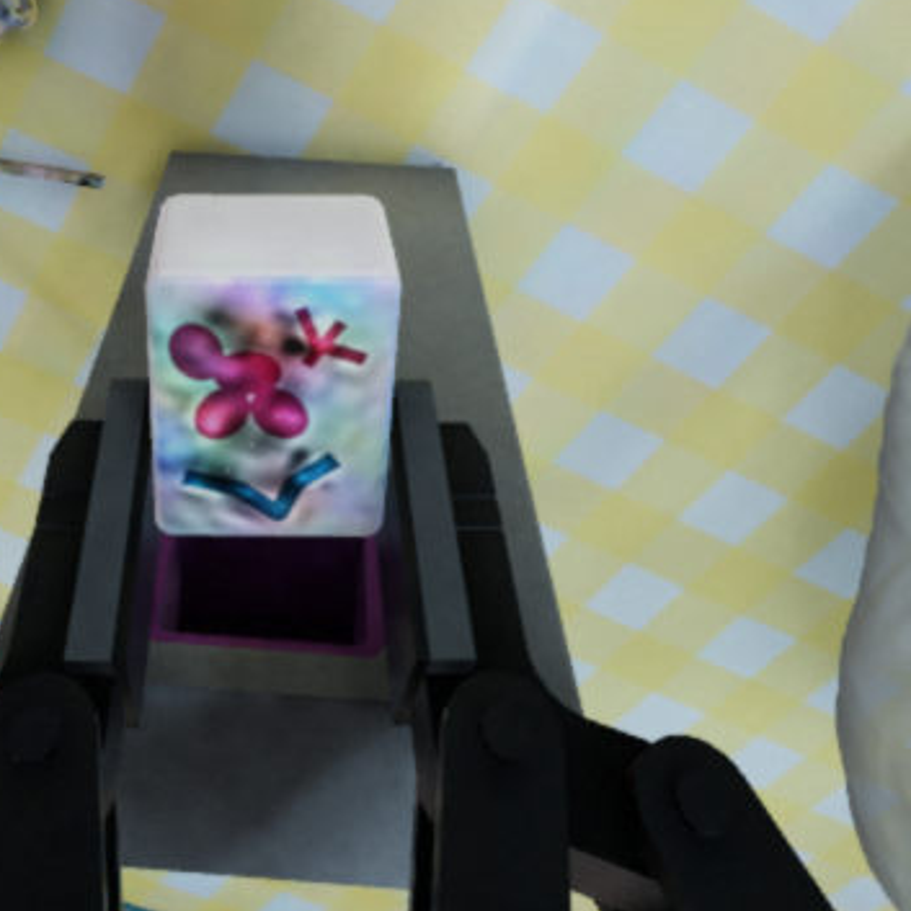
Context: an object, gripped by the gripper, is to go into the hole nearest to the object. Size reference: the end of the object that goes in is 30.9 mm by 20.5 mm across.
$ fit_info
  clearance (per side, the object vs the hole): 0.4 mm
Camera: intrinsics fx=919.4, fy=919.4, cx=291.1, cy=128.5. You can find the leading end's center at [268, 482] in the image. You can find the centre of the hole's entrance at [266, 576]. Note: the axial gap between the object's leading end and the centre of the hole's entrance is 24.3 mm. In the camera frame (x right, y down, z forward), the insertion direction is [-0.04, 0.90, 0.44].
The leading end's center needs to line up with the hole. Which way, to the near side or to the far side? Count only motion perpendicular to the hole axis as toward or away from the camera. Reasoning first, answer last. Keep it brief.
Leading end at [268, 482], hole at [266, 576]
Gap along the axis ≈ 24.3 mm
Pushed straight in, it lands at [263, 596]
Its miss has a component of 20.5 px to the near side
Scale that way ≈ 5.62 px/mm
Offset = 20.5 / 5.62 = 3.6 mm
Answer: far side
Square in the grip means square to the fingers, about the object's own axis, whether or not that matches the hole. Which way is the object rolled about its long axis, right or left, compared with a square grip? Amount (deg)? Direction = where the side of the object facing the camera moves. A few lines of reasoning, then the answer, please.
Across its leading end, its midline runs from [163, 482] to [373, 483]
Square in the fingers, that would run from [163, 481] to [373, 484]
So it's rolled about 0°
Answer: 0°
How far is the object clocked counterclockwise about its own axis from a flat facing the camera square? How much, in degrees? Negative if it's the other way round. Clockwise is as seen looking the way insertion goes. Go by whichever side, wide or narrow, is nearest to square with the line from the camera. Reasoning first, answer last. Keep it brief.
Across its leading end, its midline runs from [163, 482] to [373, 483]
Square to the camera, that would run from [163, 478] to [373, 486]
So it's rolled about 2° counterclockwise
Answer: 2
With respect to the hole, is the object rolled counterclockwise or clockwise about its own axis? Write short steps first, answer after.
Across its leading end, its midline runs from [163, 482] to [373, 483]
Matched to the hole, that would run from [164, 475] to [373, 489]
So it's rolled about 4° counterclockwise
Answer: counterclockwise
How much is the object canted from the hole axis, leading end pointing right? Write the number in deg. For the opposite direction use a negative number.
0
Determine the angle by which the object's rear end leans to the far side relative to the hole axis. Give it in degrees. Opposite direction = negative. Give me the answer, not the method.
0
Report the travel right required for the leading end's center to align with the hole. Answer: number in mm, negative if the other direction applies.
0.3
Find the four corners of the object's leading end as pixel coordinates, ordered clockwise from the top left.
[169, 430], [366, 432], [381, 542], [155, 541]
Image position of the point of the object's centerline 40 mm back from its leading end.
[278, 248]
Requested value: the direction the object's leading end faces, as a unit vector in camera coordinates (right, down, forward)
[-0.04, 0.90, 0.43]
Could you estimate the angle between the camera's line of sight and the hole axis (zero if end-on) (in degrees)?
38°
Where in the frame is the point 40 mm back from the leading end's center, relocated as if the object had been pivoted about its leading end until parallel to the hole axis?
[279, 249]
